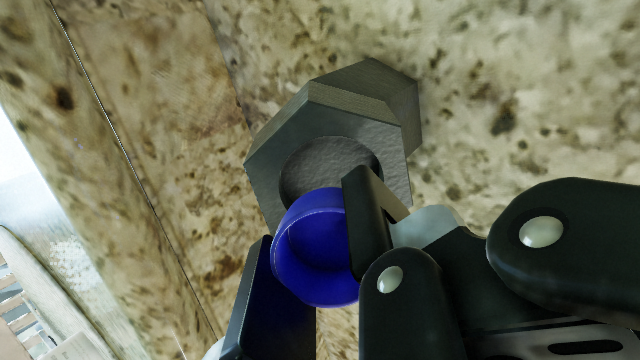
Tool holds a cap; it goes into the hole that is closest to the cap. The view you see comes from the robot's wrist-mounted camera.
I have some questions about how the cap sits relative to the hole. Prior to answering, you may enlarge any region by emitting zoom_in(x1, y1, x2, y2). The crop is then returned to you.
zoom_in(190, 60, 430, 300)
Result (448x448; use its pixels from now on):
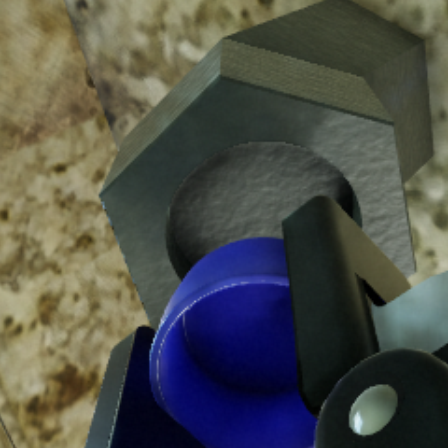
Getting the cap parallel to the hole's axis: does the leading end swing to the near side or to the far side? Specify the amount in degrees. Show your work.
If it were straight, the cap would be seen about 36° from end-on
It's seen about 32° from end-on
Its back end leans 36 - 32 = 4° to the near side, so its leading end points to the far side
Answer: 4 degrees to the near side
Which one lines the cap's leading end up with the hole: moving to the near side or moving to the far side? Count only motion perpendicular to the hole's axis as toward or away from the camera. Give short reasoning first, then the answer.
Leading end at (263, 316), hole at (263, 236)
Gap along the axis ≈ 19.1 mm
Pushed straight in, it lands at (259, 254)
Its miss has a component of 17.3 px to the far side
Scale that way ≈ 4.86 px/mm
Offset = 17.3 / 4.86 = 3.6 mm
Answer: near side
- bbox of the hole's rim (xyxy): [165, 141, 362, 318]
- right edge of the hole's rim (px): (364, 228)
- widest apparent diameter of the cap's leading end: 180 px
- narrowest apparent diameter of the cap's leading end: 157 px
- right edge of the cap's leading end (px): (356, 312)
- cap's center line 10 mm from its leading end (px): (262, 355)
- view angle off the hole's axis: 29 degrees
